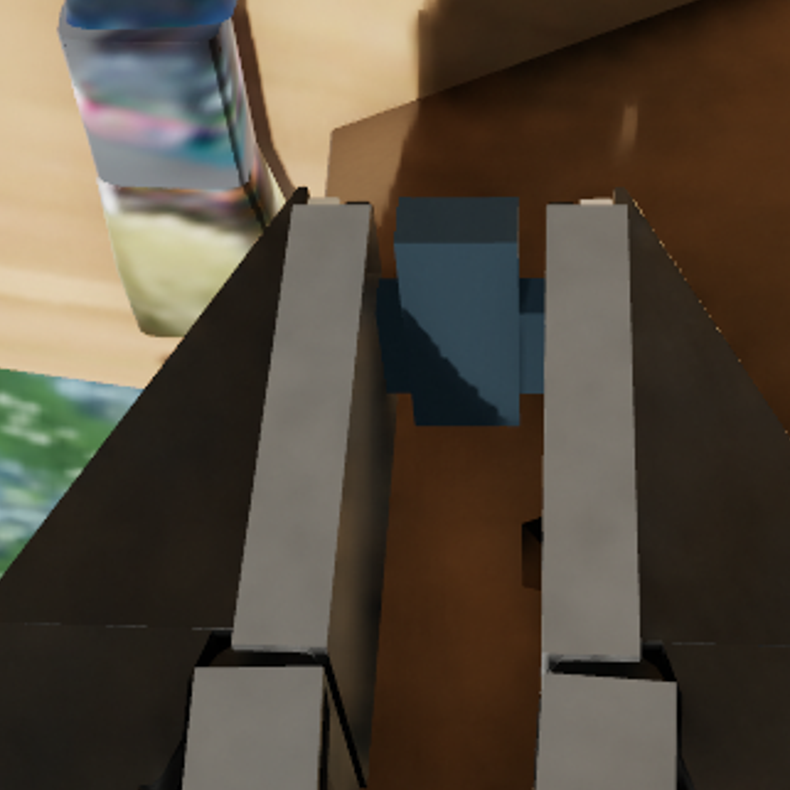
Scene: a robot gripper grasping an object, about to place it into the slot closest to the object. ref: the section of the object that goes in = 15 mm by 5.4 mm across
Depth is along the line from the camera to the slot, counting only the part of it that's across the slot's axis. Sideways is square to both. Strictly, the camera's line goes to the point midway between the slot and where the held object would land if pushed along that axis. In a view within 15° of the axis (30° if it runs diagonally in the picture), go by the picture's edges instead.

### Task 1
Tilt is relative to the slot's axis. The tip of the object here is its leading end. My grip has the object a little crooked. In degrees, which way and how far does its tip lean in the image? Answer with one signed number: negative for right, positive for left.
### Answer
21°
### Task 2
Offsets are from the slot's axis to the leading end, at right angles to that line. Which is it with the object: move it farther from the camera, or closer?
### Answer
Move it closer to the camera, 1.3 mm.
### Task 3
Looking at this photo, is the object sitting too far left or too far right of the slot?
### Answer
It's sitting too far left.
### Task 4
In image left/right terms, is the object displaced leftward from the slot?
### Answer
Yes
